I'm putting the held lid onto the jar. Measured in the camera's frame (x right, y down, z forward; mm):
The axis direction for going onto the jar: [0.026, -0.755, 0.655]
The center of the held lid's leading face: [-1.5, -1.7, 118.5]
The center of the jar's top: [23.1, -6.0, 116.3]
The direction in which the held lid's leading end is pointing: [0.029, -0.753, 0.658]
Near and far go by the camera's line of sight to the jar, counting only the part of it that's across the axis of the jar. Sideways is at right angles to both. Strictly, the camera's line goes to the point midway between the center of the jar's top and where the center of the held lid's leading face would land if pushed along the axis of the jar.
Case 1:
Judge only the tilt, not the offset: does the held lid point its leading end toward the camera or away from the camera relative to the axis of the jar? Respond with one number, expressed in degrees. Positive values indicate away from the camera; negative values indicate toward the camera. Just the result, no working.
0
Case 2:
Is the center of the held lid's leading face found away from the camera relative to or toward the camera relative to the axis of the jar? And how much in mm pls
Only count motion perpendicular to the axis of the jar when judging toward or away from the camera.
2.0 mm away
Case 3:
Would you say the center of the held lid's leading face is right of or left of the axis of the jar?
Left
